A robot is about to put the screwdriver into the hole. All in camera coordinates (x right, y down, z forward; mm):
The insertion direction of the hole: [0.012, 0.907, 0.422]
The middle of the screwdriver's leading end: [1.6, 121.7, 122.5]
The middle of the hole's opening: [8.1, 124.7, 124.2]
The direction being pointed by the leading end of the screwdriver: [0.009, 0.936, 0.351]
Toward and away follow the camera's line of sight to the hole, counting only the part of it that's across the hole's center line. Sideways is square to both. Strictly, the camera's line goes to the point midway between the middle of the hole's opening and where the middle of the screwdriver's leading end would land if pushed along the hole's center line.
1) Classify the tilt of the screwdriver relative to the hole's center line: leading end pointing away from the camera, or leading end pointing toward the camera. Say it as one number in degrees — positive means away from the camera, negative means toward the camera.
-4
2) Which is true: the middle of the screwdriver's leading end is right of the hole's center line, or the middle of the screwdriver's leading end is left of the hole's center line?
left
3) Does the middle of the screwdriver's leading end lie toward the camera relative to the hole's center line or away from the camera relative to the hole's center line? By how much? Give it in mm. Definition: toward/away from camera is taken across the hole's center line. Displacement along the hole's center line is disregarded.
toward, 0.5 mm
